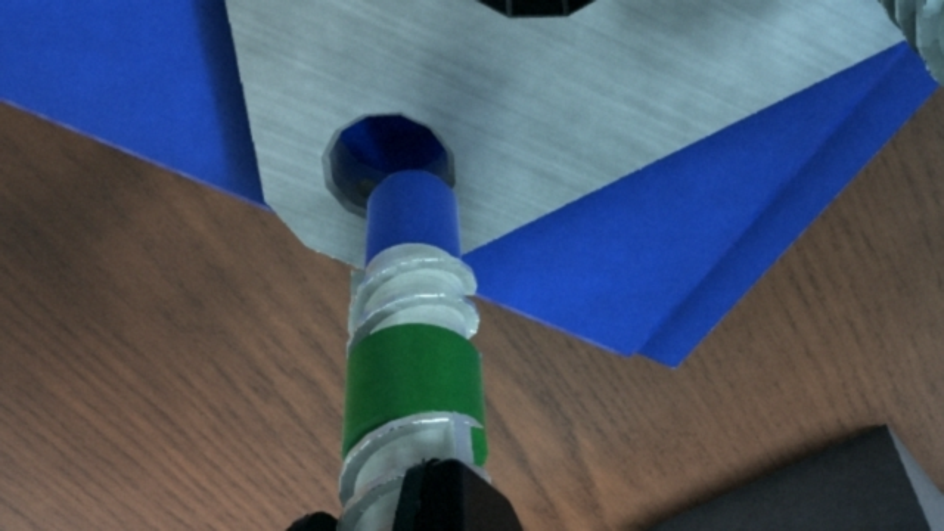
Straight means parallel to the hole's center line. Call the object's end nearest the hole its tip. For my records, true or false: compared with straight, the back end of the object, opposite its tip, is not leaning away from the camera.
False

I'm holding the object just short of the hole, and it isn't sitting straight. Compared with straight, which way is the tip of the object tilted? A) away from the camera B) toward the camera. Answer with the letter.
B

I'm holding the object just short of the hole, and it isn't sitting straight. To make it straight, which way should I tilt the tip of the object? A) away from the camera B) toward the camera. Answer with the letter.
A

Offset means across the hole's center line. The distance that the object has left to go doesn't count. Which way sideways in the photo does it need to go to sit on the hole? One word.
left

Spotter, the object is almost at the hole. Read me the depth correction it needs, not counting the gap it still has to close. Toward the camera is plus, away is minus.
+3.1 mm

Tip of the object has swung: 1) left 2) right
1

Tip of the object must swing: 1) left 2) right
2
